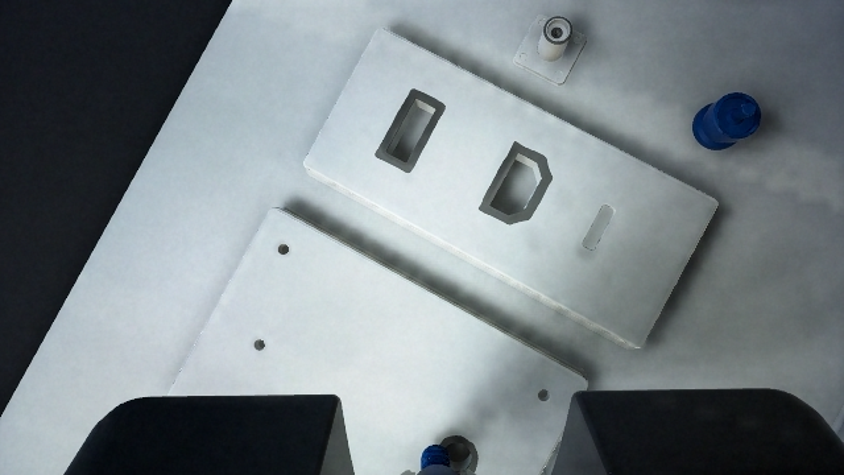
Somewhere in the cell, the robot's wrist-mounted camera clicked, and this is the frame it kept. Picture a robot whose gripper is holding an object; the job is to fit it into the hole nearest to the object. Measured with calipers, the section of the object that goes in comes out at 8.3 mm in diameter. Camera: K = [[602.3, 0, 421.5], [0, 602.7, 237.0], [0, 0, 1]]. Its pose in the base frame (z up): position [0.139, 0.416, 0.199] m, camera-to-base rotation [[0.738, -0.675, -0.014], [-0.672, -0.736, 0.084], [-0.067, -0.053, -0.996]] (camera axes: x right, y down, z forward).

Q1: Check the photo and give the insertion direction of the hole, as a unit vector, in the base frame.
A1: [0.00, 0.00, -1.00]
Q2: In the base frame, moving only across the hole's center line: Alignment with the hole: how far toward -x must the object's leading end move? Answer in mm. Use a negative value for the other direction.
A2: -3.8
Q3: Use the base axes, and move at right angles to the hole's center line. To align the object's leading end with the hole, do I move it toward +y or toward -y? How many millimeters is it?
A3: 5.0 mm -y
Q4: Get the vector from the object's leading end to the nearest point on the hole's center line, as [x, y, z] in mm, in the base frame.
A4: [3.8, -5.0, 0.0]
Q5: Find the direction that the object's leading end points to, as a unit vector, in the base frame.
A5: [0.01, 0.10, -0.99]
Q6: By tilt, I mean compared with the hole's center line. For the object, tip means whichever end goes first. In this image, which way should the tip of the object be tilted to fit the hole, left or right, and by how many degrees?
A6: Right, 4 degrees
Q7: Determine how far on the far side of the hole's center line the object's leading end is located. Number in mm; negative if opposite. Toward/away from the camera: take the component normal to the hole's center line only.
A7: -0.6
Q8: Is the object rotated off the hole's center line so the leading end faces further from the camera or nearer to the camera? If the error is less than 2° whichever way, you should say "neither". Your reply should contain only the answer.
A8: Nearer
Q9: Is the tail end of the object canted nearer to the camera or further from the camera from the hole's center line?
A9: Further
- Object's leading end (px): (435, 457)
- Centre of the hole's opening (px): (456, 457)
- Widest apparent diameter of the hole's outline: 30 px
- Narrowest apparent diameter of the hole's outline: 29 px
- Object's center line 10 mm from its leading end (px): (436, 472)
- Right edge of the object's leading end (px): (449, 458)
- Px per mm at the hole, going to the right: 3.4
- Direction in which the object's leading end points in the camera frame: [0.00, -0.03, 1.00]
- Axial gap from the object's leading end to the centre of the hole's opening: 4.2 mm
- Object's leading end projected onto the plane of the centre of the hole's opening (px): (436, 453)
